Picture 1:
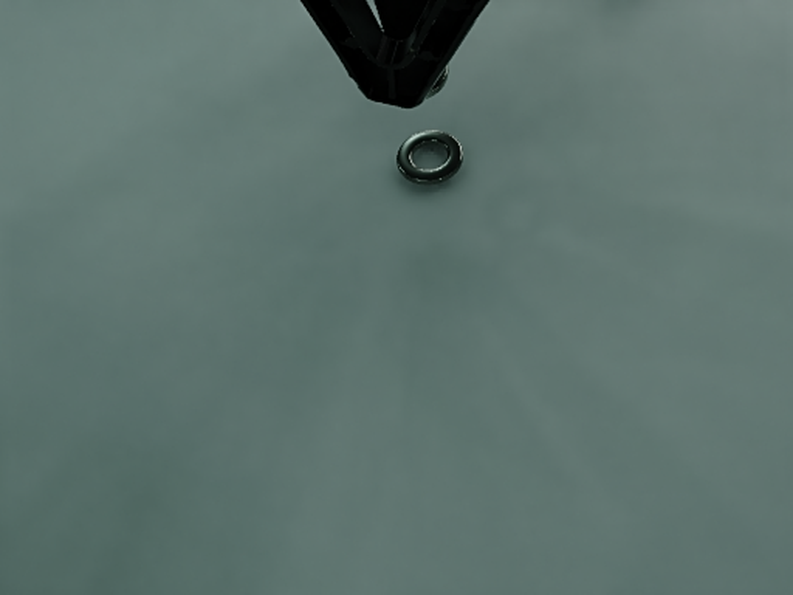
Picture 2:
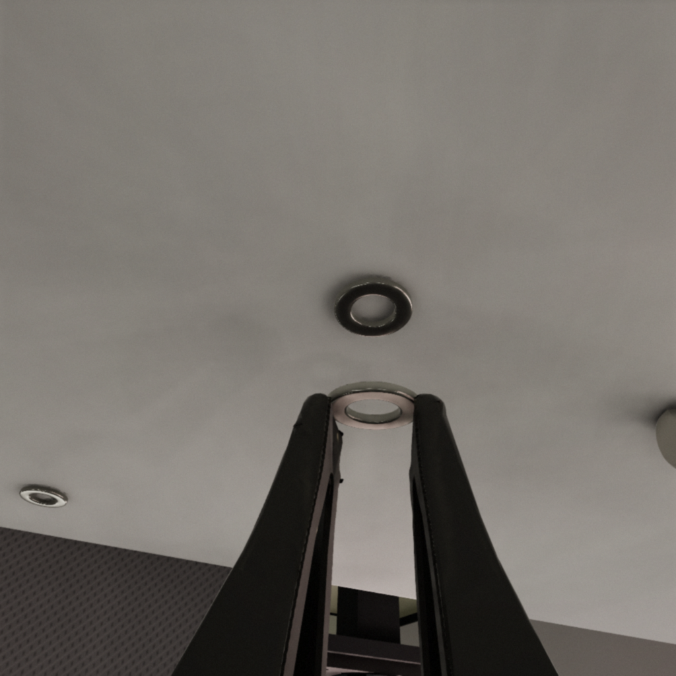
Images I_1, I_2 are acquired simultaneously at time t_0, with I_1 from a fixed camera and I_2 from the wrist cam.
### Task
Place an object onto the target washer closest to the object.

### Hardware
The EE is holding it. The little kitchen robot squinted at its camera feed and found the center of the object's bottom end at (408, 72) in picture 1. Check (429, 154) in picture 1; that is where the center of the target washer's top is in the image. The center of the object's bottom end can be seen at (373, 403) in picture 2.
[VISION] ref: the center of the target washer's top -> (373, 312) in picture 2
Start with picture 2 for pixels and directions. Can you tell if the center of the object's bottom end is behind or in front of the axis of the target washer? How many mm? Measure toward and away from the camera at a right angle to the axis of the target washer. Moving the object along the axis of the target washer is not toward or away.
In front, 2.7 mm
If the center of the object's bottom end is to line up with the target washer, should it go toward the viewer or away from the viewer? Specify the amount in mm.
Away, 2.7 mm
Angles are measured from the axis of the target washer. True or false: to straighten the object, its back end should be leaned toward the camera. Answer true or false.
true
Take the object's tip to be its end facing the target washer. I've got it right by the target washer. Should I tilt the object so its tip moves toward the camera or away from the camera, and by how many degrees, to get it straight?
Tip away from the camera, 8°
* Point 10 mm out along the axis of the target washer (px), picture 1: (426, 129)
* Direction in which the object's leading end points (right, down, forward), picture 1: [0.01, 0.39, 0.92]
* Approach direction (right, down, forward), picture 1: [0.14, 0.44, 0.89]
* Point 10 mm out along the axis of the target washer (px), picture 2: (373, 342)
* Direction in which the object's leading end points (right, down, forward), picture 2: [0.05, -0.84, 0.54]
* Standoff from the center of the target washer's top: 28.8 mm
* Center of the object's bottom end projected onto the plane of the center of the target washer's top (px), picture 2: (372, 304)
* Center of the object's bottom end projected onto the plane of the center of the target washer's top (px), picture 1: (420, 154)
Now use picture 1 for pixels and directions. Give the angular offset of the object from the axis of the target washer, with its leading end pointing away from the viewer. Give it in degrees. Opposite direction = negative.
4
